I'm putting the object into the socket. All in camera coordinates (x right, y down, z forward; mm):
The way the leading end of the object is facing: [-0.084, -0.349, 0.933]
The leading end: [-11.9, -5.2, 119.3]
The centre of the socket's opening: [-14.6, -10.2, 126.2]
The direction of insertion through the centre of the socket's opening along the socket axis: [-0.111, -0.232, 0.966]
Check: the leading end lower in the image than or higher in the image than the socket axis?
lower
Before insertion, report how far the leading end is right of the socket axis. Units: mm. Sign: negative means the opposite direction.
2
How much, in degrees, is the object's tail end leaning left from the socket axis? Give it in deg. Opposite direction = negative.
1
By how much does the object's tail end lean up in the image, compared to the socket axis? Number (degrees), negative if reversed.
-7
